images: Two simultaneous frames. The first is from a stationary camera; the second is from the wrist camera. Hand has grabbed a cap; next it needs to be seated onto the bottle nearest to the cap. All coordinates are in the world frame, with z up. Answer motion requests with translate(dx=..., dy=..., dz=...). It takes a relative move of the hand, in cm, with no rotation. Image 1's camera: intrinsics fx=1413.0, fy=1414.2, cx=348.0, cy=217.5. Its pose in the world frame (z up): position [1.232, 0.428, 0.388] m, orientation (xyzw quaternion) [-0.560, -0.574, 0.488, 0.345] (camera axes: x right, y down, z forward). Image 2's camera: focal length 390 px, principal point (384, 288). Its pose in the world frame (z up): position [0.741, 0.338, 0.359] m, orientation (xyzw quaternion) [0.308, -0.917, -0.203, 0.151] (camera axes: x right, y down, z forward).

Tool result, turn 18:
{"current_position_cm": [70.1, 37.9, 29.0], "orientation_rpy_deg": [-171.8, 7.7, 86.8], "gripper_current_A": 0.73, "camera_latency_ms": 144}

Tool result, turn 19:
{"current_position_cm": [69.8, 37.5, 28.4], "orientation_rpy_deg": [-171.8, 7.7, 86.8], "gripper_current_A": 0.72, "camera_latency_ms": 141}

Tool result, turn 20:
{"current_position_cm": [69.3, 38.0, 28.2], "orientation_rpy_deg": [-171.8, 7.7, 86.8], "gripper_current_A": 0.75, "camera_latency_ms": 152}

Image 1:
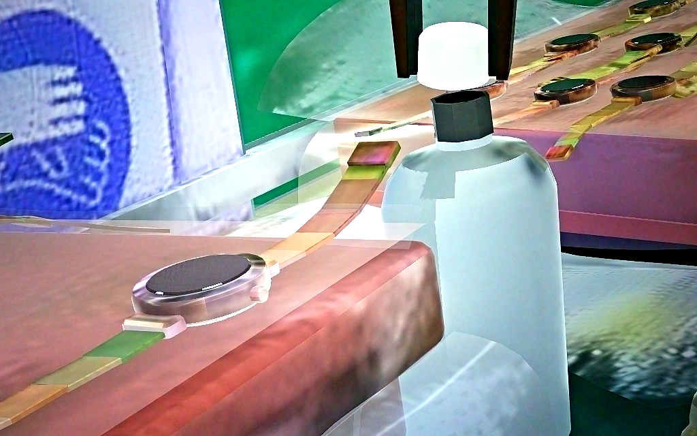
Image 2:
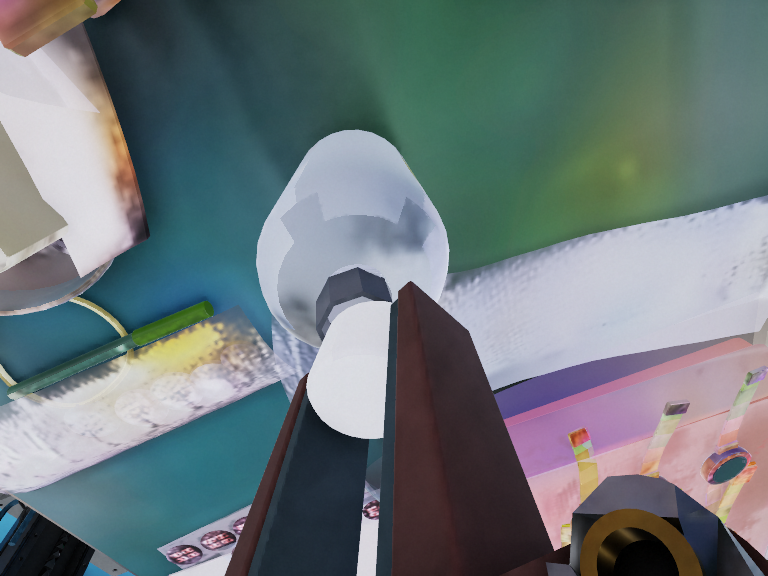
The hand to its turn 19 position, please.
translate(dx=0.5, dy=-0.5, dz=0.2)
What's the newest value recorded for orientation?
[-171.8, 7.7, 86.8]
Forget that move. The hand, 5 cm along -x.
translate(dx=-5.0, dy=0.0, dz=0.0)
